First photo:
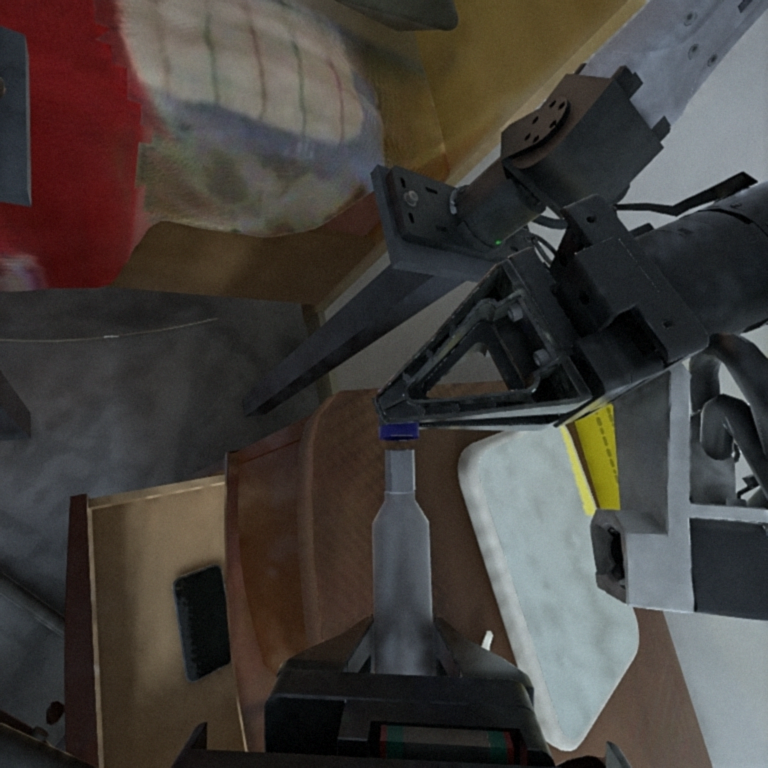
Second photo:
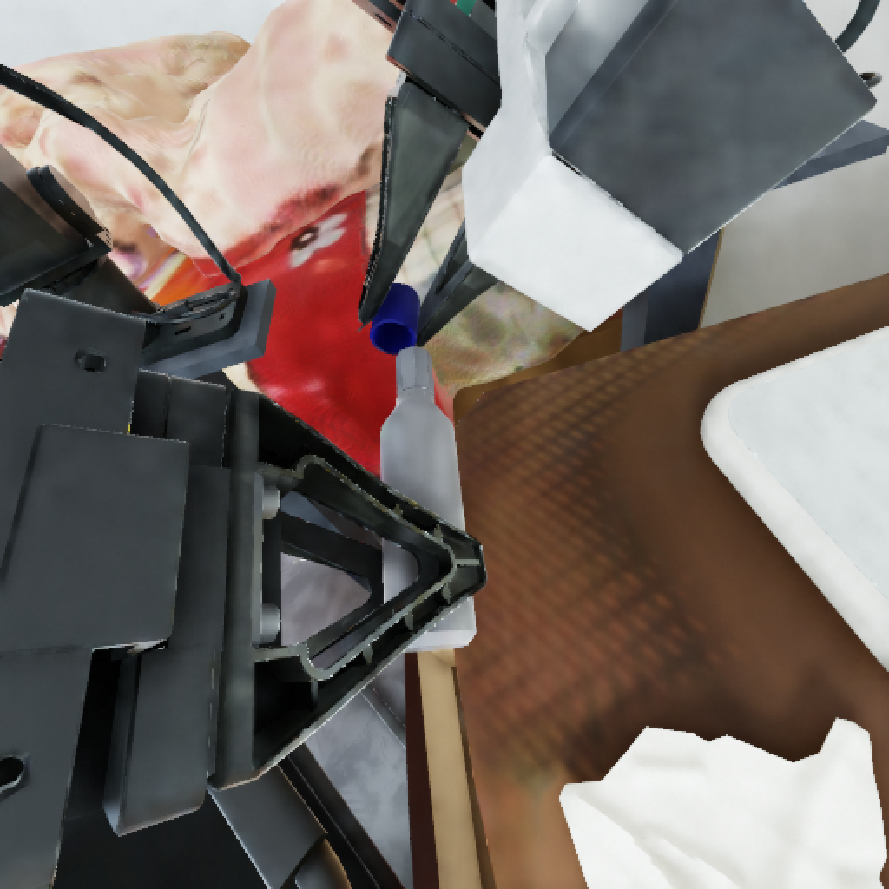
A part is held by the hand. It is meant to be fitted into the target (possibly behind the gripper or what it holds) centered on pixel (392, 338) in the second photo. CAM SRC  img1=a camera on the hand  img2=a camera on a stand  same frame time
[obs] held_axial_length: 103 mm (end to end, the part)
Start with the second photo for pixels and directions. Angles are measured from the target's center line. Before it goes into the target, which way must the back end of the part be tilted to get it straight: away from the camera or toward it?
The back end must be tilted 4° toward the camera.

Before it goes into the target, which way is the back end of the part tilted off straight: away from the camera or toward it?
The back end is tilted 4° away from the camera.

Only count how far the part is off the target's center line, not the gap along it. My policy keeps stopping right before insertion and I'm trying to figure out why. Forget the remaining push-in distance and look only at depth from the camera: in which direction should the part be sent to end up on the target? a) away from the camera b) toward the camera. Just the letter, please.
b

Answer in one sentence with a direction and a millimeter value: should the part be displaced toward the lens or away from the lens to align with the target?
It should be displaced 4.5 mm toward the lens.

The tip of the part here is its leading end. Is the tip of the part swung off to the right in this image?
No.

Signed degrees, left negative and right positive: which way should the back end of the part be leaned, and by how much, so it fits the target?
-8°
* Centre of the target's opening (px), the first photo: [398, 438]
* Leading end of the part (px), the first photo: [399, 449]
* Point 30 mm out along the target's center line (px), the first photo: [400, 509]
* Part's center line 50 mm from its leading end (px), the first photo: [402, 562]
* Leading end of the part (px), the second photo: [413, 357]
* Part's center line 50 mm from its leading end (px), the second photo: [421, 475]
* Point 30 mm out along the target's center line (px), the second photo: [383, 398]
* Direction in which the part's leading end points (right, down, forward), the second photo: [-0.08, -0.88, 0.47]
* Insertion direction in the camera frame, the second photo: [0.04, -0.83, 0.56]
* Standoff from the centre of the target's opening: 4.1 mm
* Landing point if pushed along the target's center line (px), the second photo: [414, 350]
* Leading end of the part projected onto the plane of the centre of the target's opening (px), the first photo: [399, 441]
